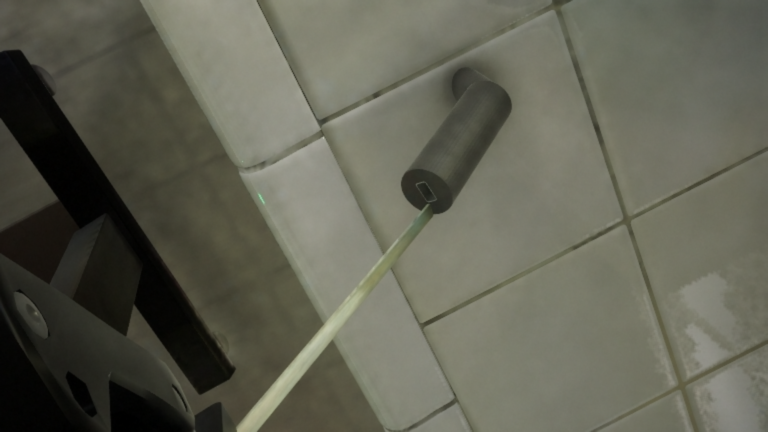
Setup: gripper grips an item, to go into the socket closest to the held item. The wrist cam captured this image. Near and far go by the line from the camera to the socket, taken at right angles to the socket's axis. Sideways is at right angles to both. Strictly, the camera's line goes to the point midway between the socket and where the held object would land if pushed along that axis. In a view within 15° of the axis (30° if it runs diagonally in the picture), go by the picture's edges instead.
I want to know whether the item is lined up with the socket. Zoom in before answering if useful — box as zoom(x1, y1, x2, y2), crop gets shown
zoom(380, 160, 490, 270)
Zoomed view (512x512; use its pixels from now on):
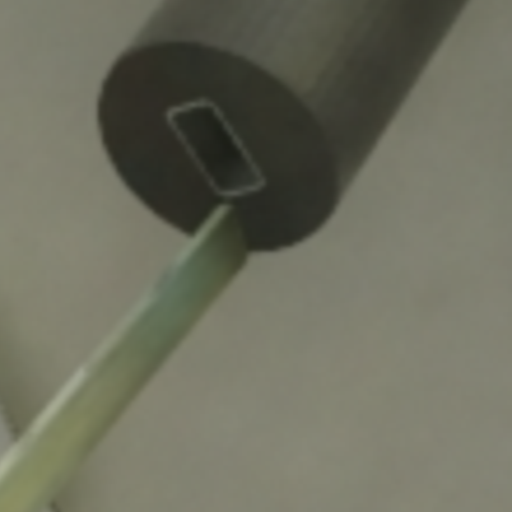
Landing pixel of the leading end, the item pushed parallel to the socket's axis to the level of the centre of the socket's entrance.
(241, 221)
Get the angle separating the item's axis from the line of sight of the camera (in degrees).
34.5
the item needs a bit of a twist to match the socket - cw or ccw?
ccw
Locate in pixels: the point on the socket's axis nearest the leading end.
(208, 159)
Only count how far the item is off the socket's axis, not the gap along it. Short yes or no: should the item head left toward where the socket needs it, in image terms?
Yes
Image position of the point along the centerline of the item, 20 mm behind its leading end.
(132, 354)
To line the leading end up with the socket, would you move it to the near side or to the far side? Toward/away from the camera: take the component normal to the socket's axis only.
Near side
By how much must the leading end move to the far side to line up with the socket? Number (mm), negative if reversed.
-5.0
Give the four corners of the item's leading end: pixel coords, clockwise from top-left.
(218, 203), (234, 202), (249, 260), (234, 261)
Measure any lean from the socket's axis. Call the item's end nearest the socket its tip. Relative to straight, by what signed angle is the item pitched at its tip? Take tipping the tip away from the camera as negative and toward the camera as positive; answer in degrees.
-12.6°
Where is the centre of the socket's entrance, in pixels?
(215, 148)
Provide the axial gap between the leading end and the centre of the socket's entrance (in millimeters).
1.4
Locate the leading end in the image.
(234, 232)
